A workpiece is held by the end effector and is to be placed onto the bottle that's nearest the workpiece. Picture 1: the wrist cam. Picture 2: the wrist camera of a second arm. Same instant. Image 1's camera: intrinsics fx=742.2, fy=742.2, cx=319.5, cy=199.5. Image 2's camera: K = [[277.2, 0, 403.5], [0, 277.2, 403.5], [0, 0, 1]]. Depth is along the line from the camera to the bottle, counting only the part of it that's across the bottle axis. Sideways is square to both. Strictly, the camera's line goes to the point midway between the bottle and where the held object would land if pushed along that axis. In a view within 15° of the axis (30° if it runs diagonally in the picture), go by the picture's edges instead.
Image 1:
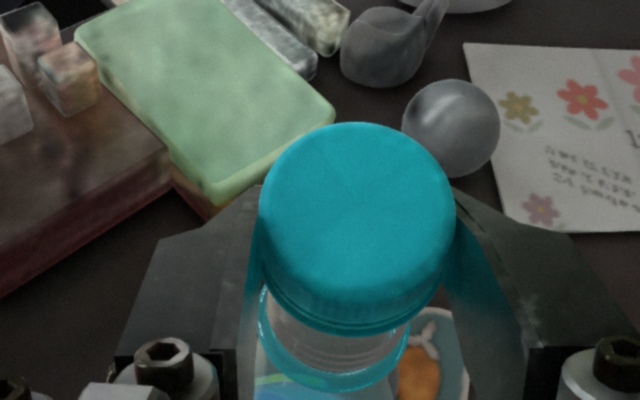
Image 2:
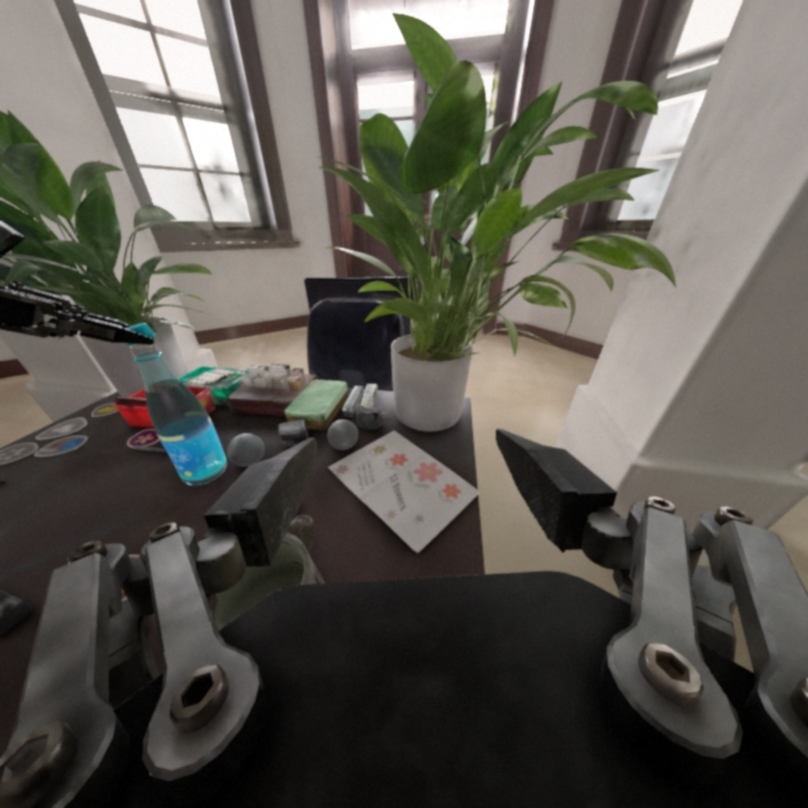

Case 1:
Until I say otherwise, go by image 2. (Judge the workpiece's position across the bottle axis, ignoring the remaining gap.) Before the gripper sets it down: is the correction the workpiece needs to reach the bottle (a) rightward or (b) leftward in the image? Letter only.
b
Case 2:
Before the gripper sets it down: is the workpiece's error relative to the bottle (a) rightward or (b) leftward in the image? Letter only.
a
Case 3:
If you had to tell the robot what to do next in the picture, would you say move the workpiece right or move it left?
I'd say move it left.
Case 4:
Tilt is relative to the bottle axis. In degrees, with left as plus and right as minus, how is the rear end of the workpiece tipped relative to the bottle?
+11°
